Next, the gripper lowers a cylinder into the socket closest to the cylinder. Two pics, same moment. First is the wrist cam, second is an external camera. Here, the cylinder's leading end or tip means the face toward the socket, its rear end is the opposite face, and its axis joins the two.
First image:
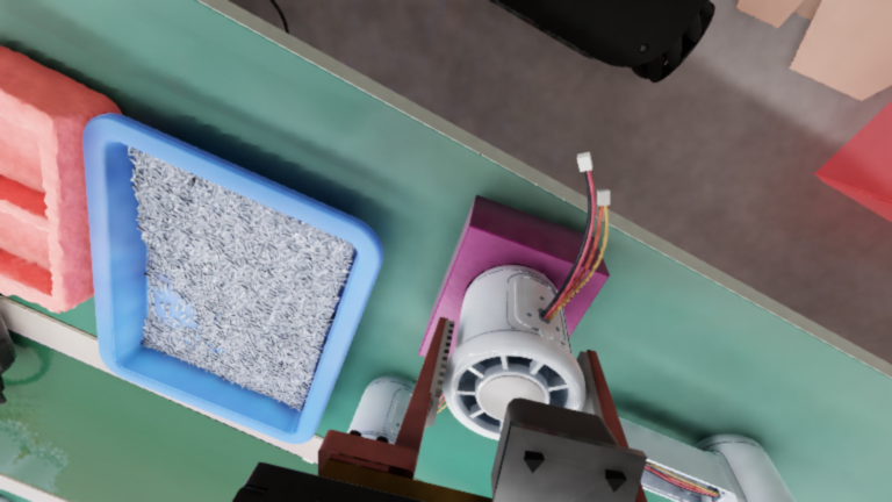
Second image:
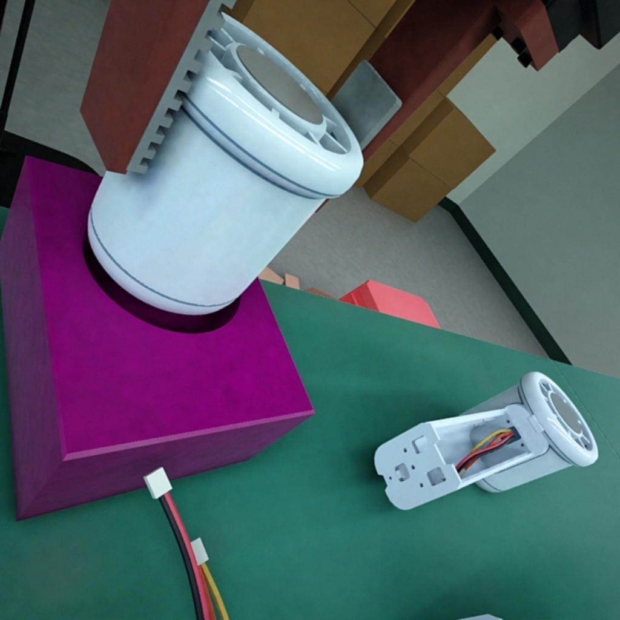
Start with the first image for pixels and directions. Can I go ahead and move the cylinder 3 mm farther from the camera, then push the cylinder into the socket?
Yes. It's already straight, so go ahead.
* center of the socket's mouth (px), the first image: [510, 305]
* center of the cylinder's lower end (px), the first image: [511, 302]
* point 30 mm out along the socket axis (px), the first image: [510, 343]
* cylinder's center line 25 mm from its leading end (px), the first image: [511, 333]
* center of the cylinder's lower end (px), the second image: [168, 256]
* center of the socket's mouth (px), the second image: [170, 265]
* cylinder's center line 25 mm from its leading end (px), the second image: [205, 201]
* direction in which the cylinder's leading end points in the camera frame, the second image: [-0.62, 0.57, 0.54]
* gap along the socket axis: 1 mm
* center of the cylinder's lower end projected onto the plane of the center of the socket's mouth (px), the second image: [167, 258]
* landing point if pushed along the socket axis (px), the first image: [511, 301]
